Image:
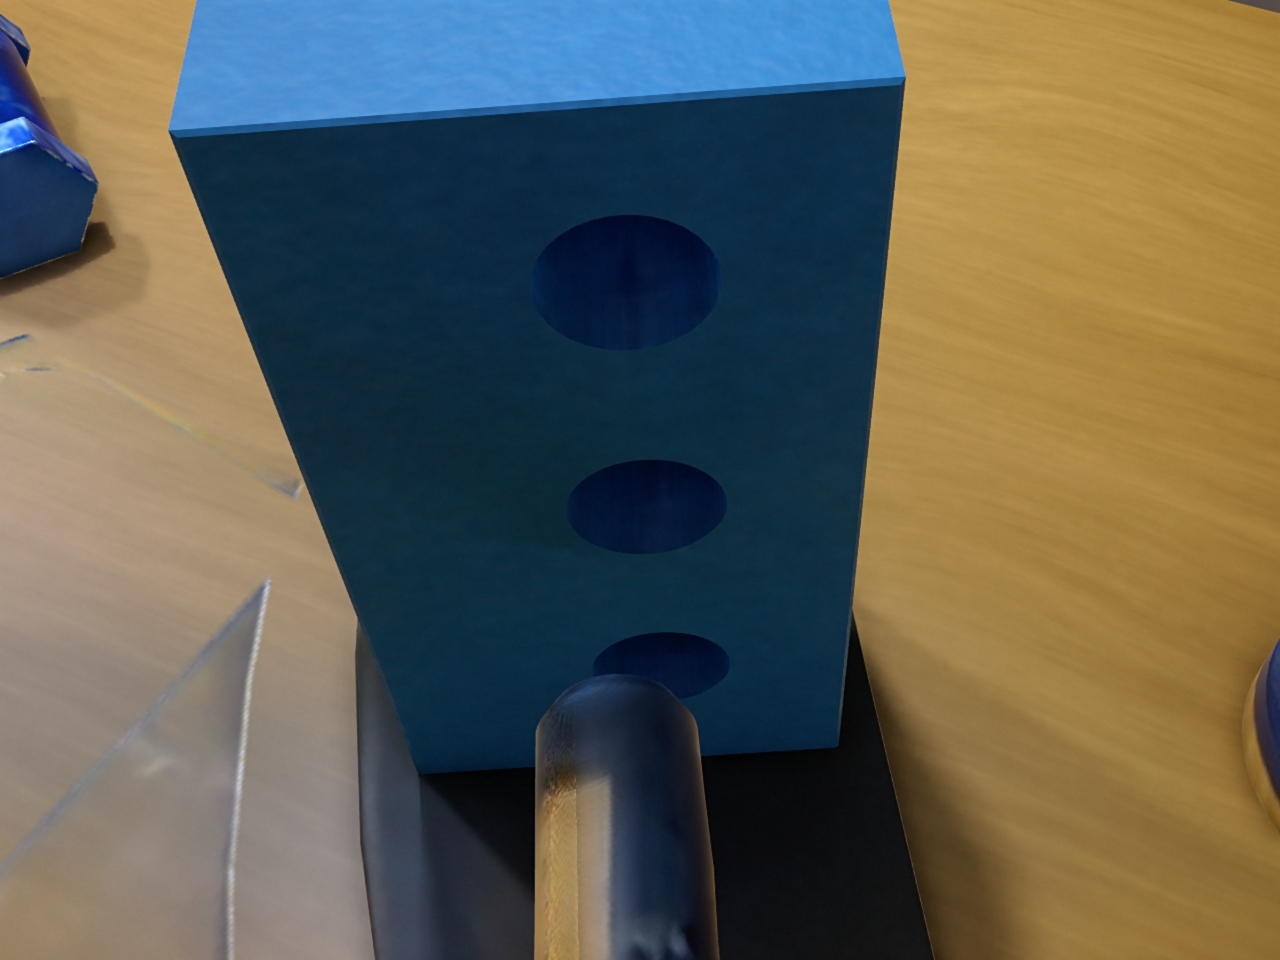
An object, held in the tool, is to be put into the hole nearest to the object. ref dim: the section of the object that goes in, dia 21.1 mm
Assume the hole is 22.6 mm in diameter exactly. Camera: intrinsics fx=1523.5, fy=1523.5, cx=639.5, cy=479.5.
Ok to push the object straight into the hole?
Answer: Not yet. Tilt the object's rear end 10° away from the viewer, pivoting on its leading end. Move the object 5.4 mm to the right and 3.1 mm toward the viewer. Then slide it straight in.
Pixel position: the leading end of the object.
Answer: [615, 711]
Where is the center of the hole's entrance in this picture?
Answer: [646, 508]
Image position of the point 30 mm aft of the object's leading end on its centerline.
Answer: [624, 919]
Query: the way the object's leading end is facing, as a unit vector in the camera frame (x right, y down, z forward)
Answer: [-0.04, -0.69, 0.73]
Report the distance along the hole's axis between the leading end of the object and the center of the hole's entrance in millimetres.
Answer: 30.0 mm
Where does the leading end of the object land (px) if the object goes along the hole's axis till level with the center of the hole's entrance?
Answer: [609, 523]
